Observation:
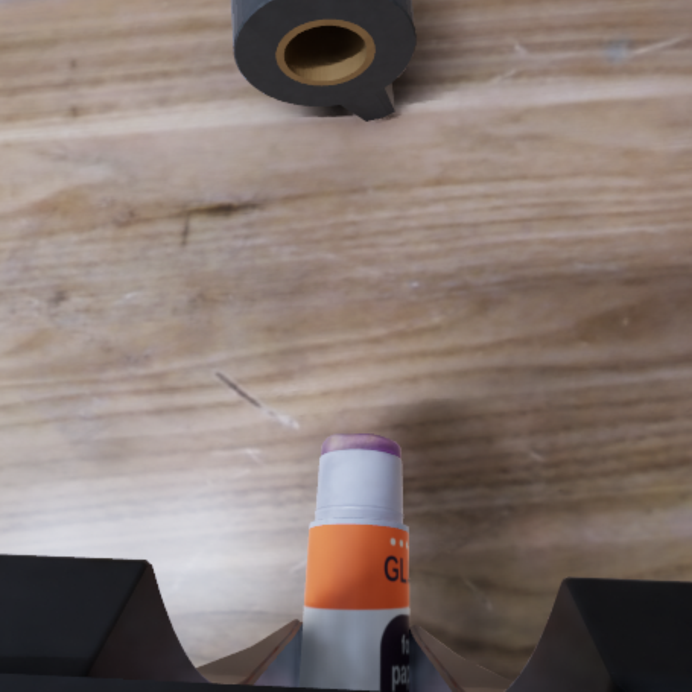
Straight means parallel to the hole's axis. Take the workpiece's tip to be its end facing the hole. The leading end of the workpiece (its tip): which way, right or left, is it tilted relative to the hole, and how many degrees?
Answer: Right, 7°

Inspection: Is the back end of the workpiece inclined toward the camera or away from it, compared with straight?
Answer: The back end is inclined 18° toward the camera.
